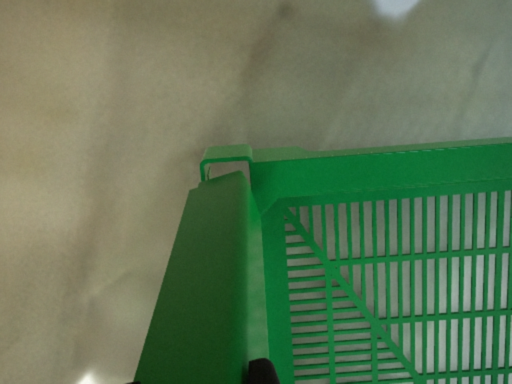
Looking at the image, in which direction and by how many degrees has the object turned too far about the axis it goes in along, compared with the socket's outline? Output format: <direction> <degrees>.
counterclockwise 14
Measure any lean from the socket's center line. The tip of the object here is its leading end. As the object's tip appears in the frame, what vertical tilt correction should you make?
Tip tilted down
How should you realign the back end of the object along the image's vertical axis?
Tilt it up
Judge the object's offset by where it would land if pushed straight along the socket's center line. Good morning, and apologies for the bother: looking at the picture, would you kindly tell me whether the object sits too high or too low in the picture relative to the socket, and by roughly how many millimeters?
Too low, by 2.6 mm
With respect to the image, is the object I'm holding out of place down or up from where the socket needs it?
down
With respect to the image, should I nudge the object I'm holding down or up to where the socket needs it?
up
